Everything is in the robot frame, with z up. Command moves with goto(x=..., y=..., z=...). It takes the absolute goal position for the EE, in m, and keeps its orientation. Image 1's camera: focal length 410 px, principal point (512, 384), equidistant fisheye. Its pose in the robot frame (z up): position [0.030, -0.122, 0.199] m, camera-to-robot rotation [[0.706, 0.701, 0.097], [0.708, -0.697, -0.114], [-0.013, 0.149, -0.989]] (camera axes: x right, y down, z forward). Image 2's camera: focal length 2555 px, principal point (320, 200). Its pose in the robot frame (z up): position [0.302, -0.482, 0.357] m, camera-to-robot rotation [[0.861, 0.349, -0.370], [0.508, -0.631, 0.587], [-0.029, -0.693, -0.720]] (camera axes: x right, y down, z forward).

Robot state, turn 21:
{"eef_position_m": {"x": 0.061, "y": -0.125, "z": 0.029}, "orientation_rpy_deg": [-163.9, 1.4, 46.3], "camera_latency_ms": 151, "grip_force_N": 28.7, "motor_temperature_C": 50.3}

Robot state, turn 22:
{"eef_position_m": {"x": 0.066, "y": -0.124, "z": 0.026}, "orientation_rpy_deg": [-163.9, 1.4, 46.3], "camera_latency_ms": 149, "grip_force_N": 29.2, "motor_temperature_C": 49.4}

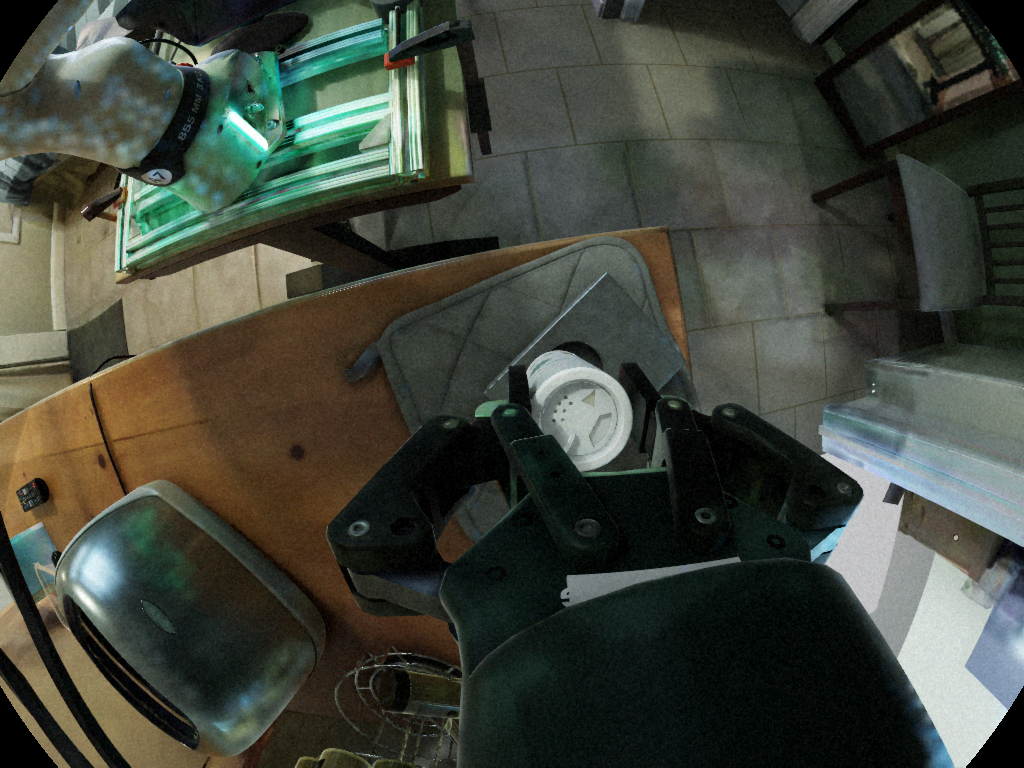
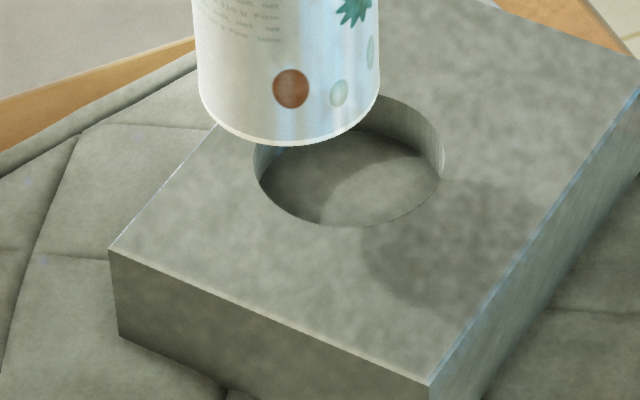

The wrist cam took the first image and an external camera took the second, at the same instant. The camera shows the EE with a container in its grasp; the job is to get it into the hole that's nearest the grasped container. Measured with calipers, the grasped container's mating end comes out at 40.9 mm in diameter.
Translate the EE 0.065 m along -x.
goto(x=0.001, y=-0.124, z=0.026)
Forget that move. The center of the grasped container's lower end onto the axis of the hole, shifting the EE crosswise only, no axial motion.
goto(x=0.074, y=-0.113, z=0.026)
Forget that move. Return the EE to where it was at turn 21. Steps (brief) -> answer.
Now at {"x": 0.066, "y": -0.124, "z": 0.026}
Move by {"x": -0.005, "y": -0.001, "z": 0.003}
x: 0.066 - 0.005 = 0.061
y: -0.124 - 0.001 = -0.125
z: 0.026 + 0.003 = 0.029
So: goto(x=0.061, y=-0.125, z=0.029)
